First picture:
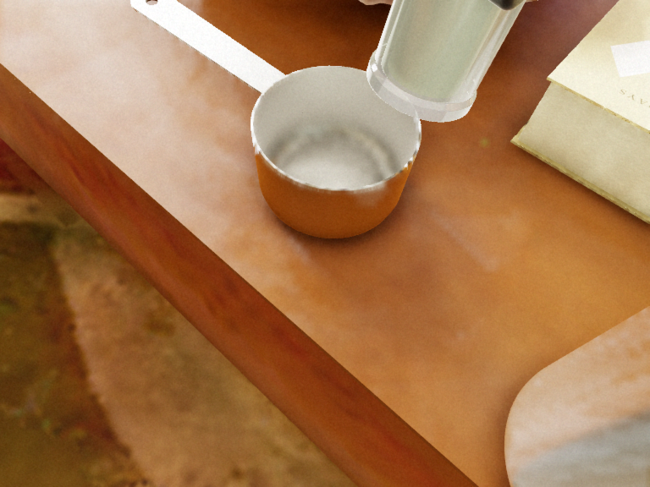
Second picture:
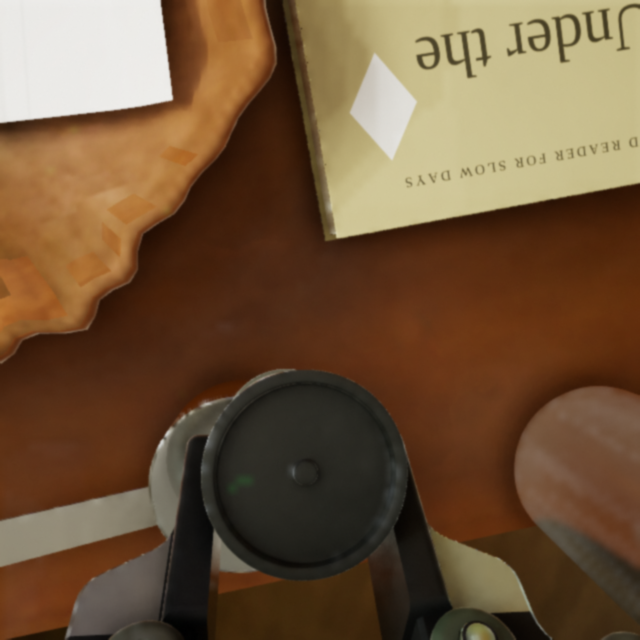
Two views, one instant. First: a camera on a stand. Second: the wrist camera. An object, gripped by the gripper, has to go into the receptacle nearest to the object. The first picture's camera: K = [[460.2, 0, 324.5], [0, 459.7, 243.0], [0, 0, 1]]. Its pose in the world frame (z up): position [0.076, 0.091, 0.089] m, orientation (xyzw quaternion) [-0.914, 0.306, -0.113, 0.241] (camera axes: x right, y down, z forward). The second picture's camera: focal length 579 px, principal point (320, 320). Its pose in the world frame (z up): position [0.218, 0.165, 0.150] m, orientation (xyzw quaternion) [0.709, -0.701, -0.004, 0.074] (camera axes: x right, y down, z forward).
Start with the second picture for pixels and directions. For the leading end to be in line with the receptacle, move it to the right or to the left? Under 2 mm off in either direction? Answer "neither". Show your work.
Leading end at (285, 430), receptacle at (242, 486)
Gap along the axis ≈ 12.6 mm
Pushed straight in, it lands at (283, 417)
Its miss has a component of 41.8 px to the right
Scale that way ≈ 3.42 px/mm
Offset = 41.8 / 3.42 = 12.2 mm
Final answer: left
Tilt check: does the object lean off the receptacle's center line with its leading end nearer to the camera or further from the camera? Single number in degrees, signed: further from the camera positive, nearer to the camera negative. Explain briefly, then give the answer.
Leading end at (285, 430)
50 mm back along its center line: (297, 455)
If it were straight, that would be at (295, 509)
The difference has a component of 52.0 px nearer to the camera
At about 5.17 px/mm, that's 52.0 / 5.17 = 10.1 mm
Its back end leans asin(10.1 / 50) = 12° that way, so its leading end points further from the camera
Final answer: 12
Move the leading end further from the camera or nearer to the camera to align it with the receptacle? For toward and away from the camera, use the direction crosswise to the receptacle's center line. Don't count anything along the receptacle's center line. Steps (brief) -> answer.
The second picture: leading end at (285, 430), receptacle at (242, 486)
The first picture: leading end at (418, 86), receptacle at (336, 122)
Let g be the gap along the axis, d the offset away from the second picture's camera, and s the offset to the right in the second picture
s ≈ 12.2 mm
In the second picture it looks -15.2 mm out along the axis: 0.38 g + 0.92 d - 0.08 s = -15.2
In the first picture it looks 12.8 mm out along the axis: 0.72 g - 0.48 d - 0.51 s = 12.8
Solving: g = 12.6 mm, d = -20.7 mm
Final answer: further
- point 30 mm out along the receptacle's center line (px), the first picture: (346, 37)
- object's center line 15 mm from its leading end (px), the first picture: (439, 40)
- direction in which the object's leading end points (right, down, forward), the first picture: [-0.22, 0.60, 0.77]
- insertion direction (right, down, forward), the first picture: [-0.06, 0.51, 0.86]
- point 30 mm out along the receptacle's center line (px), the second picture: (237, 534)
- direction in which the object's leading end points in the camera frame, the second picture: [-0.10, 0.09, 0.99]
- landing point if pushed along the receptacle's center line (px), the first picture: (409, 118)
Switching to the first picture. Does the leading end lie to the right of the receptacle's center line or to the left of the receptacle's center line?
right
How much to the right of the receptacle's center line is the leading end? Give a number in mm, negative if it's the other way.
22.7
